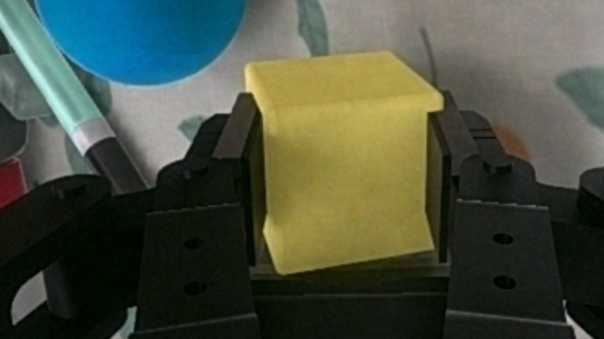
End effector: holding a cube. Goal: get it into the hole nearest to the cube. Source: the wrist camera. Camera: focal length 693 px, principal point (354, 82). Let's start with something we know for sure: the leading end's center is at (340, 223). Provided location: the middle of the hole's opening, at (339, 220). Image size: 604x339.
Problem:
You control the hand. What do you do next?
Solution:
Swing the cube's tail end 2° away from the viewer, pivoting on its leading end. Turn it 12° clockwise, as seen from its tail end. Shift the cube 4.6 mm away from the viewer. Then push it straight in.
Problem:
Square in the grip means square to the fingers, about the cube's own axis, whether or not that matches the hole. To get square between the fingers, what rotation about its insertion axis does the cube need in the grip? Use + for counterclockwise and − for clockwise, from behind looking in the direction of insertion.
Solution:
-15°
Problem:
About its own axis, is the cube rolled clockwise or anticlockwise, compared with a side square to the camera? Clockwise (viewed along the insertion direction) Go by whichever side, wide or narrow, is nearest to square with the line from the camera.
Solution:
anticlockwise
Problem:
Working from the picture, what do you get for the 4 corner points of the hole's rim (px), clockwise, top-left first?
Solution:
(262, 190), (407, 185), (434, 257), (253, 264)
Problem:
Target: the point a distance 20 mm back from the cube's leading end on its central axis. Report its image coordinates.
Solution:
(339, 144)
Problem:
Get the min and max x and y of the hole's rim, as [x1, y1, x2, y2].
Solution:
[253, 185, 434, 264]
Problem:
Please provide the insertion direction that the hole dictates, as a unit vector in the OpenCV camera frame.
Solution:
[0.00, 0.96, 0.26]
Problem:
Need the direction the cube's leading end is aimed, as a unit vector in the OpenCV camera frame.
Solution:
[0.01, 0.95, 0.30]
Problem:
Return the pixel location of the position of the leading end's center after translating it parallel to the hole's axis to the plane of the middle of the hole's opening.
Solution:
(340, 229)
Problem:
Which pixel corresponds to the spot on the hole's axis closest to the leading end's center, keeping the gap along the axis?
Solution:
(339, 215)
